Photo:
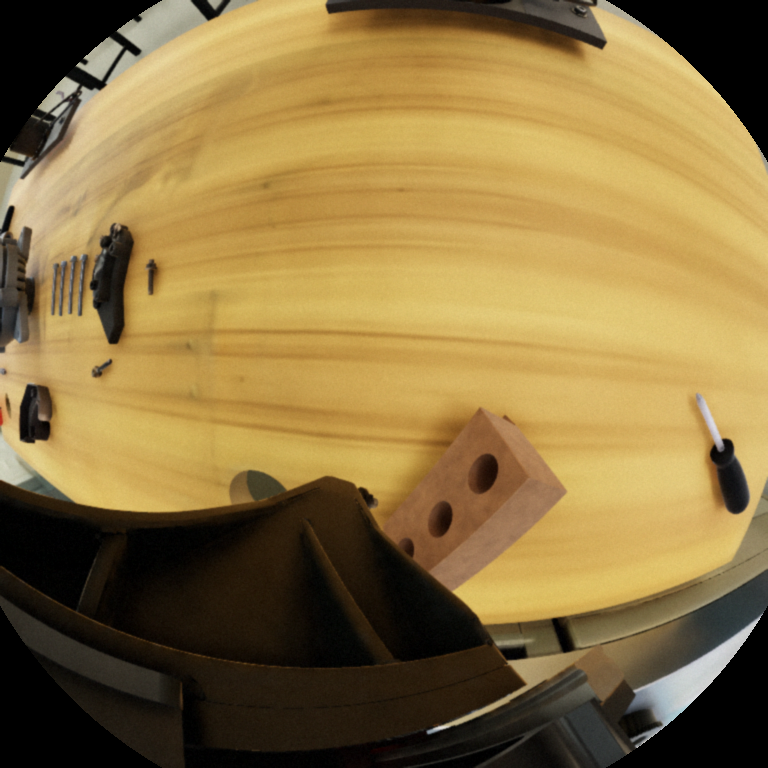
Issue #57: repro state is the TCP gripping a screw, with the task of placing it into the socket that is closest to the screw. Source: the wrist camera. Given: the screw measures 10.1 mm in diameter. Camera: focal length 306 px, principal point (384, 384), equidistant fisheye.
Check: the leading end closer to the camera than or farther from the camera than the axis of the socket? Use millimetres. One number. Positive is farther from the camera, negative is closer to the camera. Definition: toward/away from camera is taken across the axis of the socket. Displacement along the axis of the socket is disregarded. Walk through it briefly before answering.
Leading end at (375, 503), socket at (439, 519)
Gap along the axis ≈ 27.3 mm
Pushed straight in, it lands at (432, 518)
Its miss has a component of 7.6 px farther from the camera
Scale that way ≈ 1.41 px/mm
Offset = 7.6 / 1.41 = 5.4 mm
Answer: 5.4
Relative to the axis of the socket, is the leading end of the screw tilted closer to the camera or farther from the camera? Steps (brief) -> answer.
Leading end at (375, 503)
10 mm back along its center line: (353, 498)
If it were straight, that would be at (352, 496)
The difference has a component of 1.3 px closer to the camera
At about 0.96 px/mm, that's 1.3 / 0.96 = 1.4 mm
Its rear end leans asin(1.4 / 10) = 8° that way, so its leading end points farther from the camera
Answer: farther
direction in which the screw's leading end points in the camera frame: [0.81, 0.36, 0.46]
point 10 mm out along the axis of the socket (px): (420, 514)
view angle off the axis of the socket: 53 degrees
